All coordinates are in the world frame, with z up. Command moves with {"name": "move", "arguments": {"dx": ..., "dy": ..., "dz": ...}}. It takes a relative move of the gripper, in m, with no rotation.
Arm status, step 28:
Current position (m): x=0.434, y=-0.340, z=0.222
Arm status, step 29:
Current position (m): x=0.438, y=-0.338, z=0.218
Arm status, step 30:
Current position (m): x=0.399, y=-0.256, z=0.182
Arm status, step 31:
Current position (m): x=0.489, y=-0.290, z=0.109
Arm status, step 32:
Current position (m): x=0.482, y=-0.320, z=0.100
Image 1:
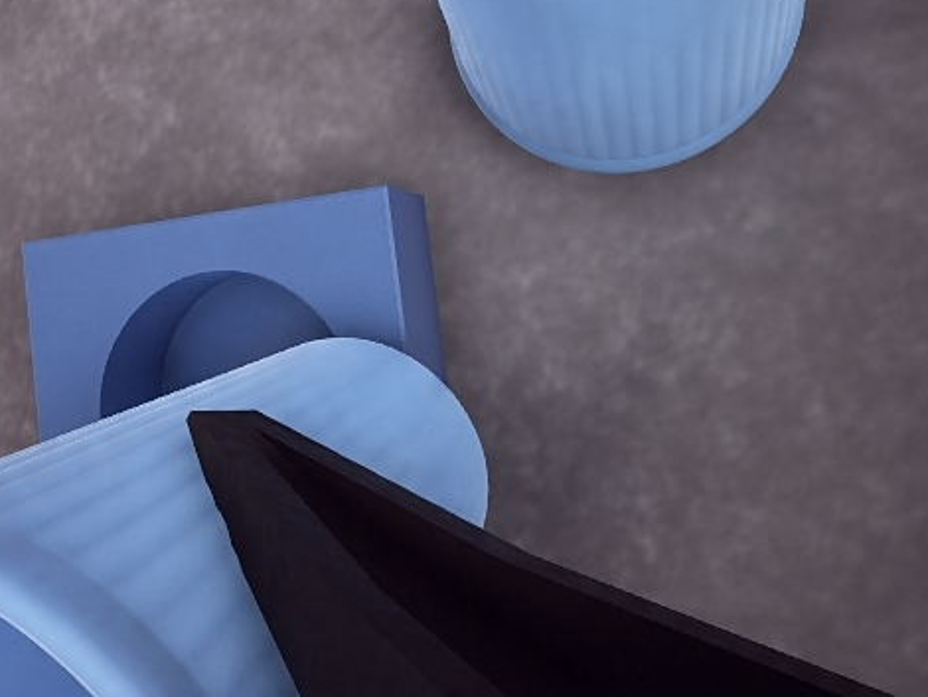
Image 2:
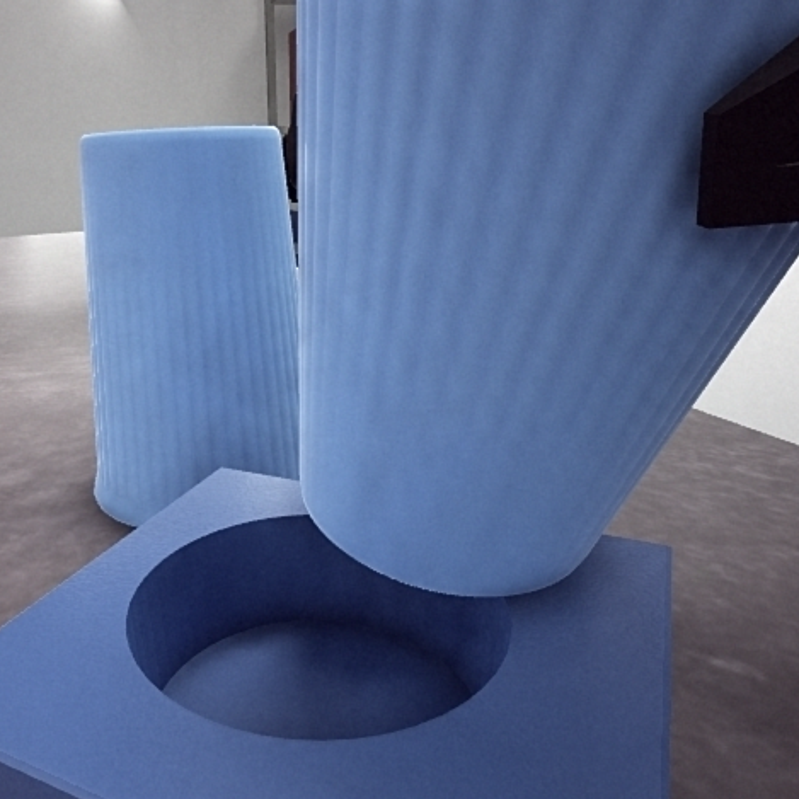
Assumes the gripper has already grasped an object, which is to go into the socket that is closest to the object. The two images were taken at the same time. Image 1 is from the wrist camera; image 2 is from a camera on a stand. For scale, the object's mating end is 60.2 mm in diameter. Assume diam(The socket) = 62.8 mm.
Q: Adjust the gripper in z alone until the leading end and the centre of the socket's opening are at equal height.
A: {"name": "move", "arguments": {"dx": 0.000, "dy": 0.000, "dz": -0.006}}
